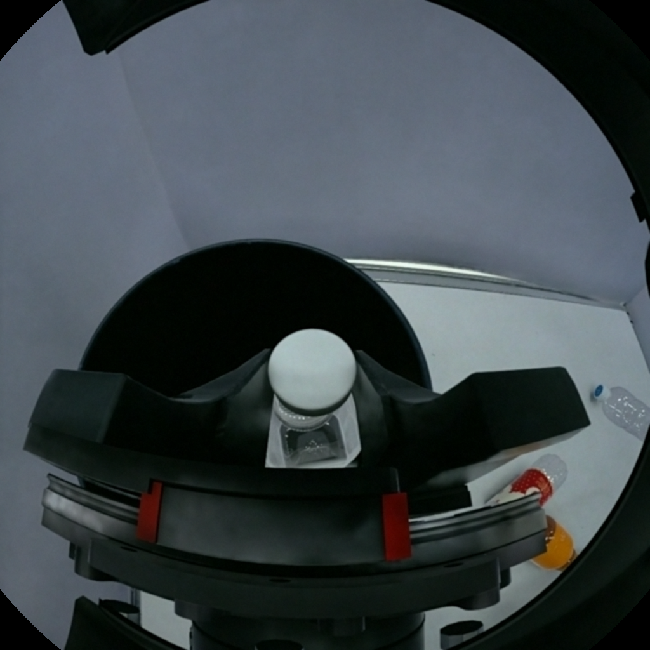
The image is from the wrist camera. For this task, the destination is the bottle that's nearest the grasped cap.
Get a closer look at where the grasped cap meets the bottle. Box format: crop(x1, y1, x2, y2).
crop(220, 330, 370, 480)
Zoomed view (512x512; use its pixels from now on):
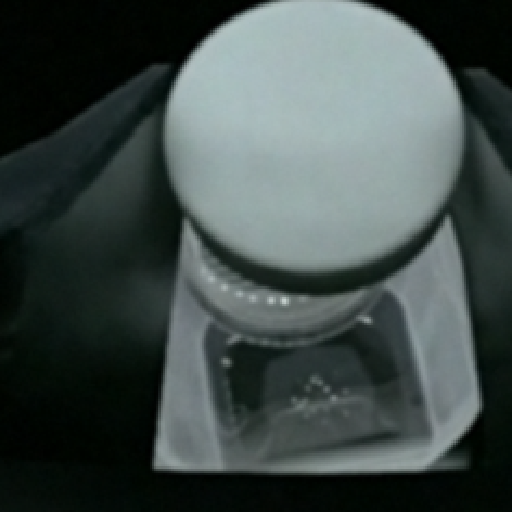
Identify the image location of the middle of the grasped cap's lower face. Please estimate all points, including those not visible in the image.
[316, 159]
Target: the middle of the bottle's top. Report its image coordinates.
[277, 203]
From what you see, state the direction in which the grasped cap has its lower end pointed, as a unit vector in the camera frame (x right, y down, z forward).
[-0.01, 0.53, 0.85]
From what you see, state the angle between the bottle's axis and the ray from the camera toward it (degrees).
19.7°
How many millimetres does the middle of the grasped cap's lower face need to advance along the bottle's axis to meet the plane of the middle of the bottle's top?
27.0 mm
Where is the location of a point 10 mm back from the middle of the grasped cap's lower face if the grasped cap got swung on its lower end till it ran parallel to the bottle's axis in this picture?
[313, 131]
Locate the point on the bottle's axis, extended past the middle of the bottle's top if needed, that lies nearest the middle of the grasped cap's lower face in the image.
[265, 139]
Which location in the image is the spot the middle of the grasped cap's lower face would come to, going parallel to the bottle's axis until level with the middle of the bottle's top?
[321, 220]
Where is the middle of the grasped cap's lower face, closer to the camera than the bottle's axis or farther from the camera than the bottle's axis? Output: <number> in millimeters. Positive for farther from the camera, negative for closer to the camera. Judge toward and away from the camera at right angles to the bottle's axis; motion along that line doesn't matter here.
-4.0
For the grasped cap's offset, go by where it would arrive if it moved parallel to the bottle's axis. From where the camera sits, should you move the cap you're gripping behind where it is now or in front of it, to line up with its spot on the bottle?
Behind
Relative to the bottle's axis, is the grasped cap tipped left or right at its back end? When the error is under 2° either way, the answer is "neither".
neither
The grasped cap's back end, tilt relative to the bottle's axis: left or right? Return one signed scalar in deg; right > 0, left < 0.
+0.1
